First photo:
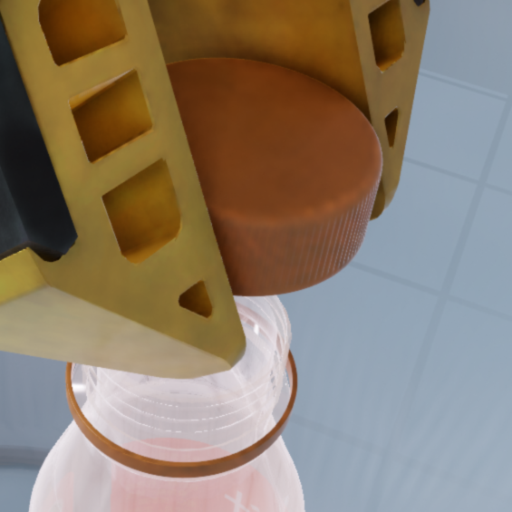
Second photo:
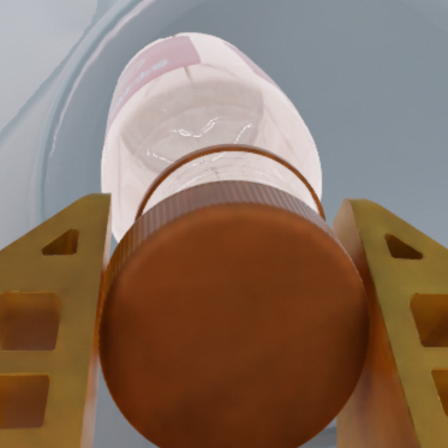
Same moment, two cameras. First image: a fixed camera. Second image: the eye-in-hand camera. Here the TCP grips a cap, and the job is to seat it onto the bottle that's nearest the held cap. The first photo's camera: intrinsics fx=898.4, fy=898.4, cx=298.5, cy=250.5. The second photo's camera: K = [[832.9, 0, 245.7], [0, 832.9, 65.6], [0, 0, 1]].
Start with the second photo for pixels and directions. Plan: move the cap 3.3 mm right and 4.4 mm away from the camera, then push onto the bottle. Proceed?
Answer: Yes. It's already straight, so go ahead.
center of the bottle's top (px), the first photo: (189, 320)
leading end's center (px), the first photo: (235, 201)
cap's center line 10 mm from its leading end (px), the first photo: (243, 147)
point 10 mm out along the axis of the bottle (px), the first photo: (193, 277)
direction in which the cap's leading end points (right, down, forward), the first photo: [-0.17, 0.73, 0.66]
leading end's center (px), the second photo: (228, 303)
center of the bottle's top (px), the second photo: (238, 265)
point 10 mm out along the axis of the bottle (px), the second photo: (244, 286)
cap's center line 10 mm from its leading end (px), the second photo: (235, 330)
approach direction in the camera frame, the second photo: [-0.12, -0.14, 0.98]
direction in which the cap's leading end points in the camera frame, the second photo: [-0.13, -0.11, 0.99]
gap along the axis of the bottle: 24.6 mm
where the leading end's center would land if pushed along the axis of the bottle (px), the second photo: (215, 249)
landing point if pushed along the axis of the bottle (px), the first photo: (220, 314)
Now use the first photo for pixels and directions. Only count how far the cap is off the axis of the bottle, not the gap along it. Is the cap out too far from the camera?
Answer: Yes
